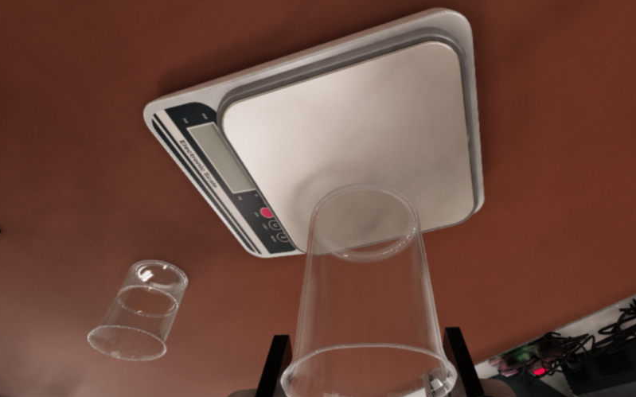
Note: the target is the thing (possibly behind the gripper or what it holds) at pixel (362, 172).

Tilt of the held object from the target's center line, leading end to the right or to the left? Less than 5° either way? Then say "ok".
ok
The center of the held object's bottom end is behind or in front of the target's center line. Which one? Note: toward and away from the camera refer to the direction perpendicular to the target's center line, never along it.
Behind
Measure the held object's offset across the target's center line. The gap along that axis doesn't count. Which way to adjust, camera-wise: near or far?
Near.
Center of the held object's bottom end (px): (364,223)
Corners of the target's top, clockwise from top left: (207,109), (459,30), (477,219), (303,259)
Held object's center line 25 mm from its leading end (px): (365,254)
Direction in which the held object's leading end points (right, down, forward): [-0.03, -0.71, 0.71]
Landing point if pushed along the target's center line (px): (362,192)
